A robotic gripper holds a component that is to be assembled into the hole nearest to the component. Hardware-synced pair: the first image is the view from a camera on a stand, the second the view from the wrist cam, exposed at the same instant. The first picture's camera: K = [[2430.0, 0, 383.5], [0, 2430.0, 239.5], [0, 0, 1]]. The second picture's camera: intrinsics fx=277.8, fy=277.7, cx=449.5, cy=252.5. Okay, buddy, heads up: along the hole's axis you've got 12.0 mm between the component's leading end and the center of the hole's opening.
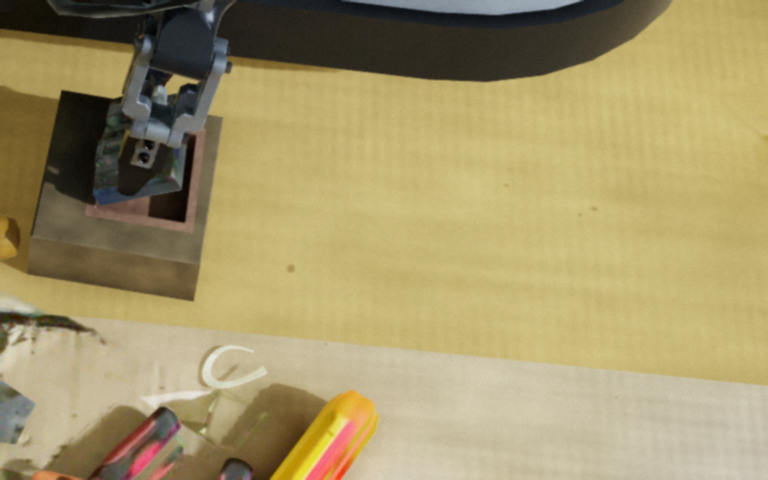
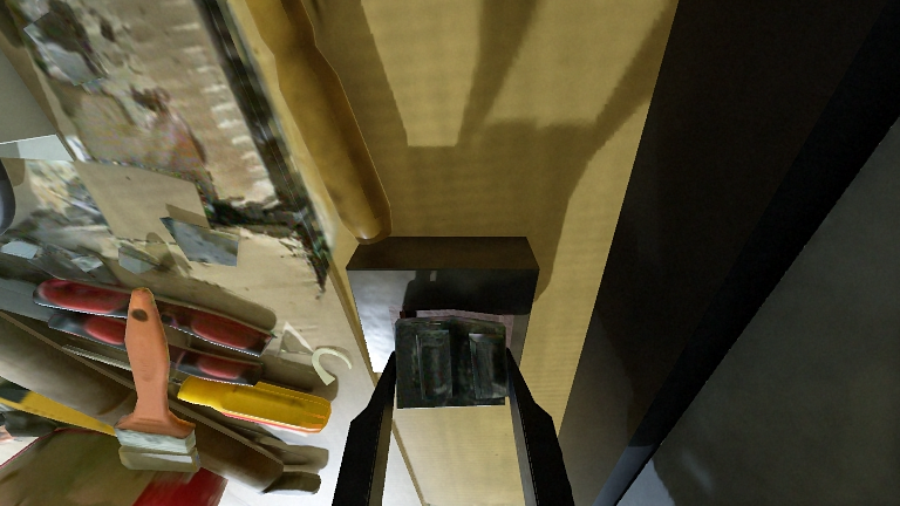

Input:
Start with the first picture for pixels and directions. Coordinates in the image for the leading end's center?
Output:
x=147, y=155

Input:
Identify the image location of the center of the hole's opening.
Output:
x=146, y=170

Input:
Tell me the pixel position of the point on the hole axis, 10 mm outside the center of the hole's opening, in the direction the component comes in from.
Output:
x=148, y=157

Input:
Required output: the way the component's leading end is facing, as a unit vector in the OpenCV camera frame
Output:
[0.36, 0.59, 0.72]

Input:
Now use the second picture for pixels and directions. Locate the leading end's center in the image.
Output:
x=450, y=356

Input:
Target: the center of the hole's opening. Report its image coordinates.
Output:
x=451, y=338

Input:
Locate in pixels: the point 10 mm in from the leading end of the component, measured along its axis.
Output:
x=450, y=364

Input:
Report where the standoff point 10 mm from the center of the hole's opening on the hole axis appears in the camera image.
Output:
x=451, y=353

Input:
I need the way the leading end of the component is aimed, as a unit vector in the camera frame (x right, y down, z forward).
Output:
[0.01, -0.04, 1.00]

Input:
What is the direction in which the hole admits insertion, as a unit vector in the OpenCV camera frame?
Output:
[0.02, -0.55, 0.84]

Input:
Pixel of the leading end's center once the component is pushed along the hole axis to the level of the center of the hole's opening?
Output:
x=451, y=337

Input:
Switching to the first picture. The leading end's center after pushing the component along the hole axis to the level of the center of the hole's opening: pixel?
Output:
x=145, y=170

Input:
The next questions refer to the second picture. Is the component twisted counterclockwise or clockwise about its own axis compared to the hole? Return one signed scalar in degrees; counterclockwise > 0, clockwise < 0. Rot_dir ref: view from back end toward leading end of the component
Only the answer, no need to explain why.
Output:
1.1

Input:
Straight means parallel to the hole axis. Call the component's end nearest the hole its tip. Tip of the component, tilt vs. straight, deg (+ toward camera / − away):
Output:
-31.0°

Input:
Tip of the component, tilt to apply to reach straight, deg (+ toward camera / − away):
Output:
31.0°
